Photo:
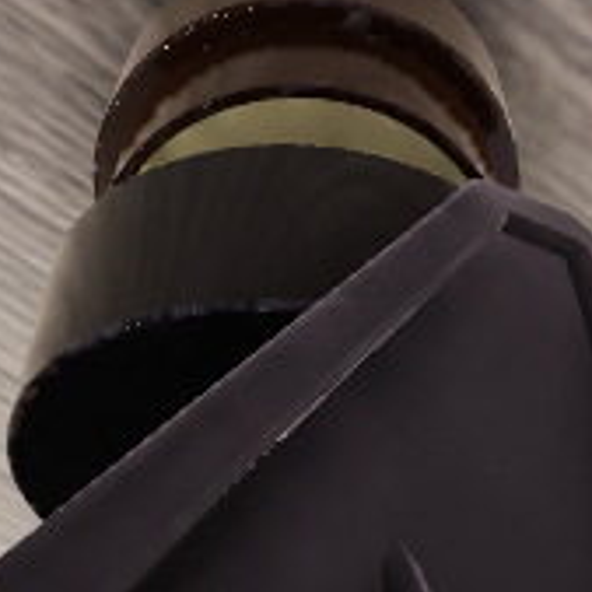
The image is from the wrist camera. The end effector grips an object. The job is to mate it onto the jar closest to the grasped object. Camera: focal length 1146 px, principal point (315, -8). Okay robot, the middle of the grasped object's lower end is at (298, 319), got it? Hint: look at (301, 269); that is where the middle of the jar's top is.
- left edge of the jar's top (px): (92, 256)
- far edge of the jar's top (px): (291, 431)
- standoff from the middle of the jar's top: 7.3 mm
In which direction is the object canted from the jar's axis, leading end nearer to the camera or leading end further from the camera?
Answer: nearer
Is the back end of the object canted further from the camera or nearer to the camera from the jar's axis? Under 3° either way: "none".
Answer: further
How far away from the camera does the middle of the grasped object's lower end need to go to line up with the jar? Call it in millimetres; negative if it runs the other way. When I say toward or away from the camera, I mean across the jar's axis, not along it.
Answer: -0.1
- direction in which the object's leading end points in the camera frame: [0.04, -0.61, 0.79]
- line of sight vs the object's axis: 54°
